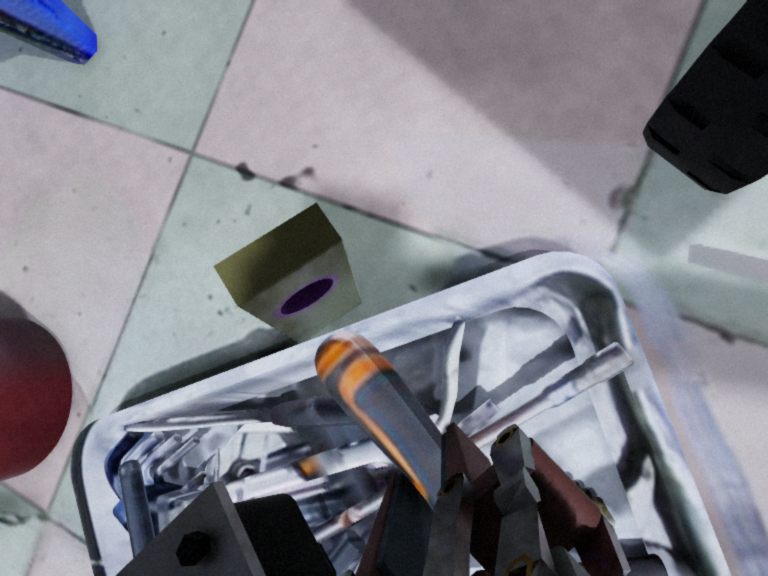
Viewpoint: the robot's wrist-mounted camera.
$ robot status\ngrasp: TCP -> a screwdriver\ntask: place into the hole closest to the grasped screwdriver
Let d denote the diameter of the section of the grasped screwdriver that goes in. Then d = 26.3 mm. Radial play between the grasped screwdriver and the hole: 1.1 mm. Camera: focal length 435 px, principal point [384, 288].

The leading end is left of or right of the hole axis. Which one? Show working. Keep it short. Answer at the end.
Leading end at [328, 339], hole at [307, 296]
Gap along the axis ≈ 24.4 mm
Pushed straight in, it lands at [299, 295]
Its miss has a component of 6.2 px left
Scale that way ≈ 2.17 px/mm
Offset = 6.2 / 2.17 = 2.9 mm
Final answer: left

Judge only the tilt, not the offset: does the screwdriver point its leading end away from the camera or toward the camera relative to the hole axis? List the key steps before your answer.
If it were straight, the screwdriver would be seen about 79° from end-on
It's seen about 75° from end-on
Its back end leans 79 - 75 = 4° toward the camera, so its leading end points away from the camera
Final answer: away

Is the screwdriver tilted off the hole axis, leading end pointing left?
yes

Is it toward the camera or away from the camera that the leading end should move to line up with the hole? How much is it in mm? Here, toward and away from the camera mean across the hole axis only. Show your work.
Leading end at [328, 339], hole at [307, 296]
Gap along the axis ≈ 24.4 mm
Pushed straight in, it lands at [299, 295]
Its miss has a component of 4.8 px toward the camera
Scale that way ≈ 0.65 px/mm
Offset = 4.8 / 0.65 = 7.4 mm
Final answer: away, 7.4 mm
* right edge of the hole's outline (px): [333, 280]
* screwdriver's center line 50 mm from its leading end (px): [402, 429]
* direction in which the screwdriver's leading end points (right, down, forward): [-0.65, -0.71, 0.27]
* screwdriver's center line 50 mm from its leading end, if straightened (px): [391, 437]
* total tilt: 8°
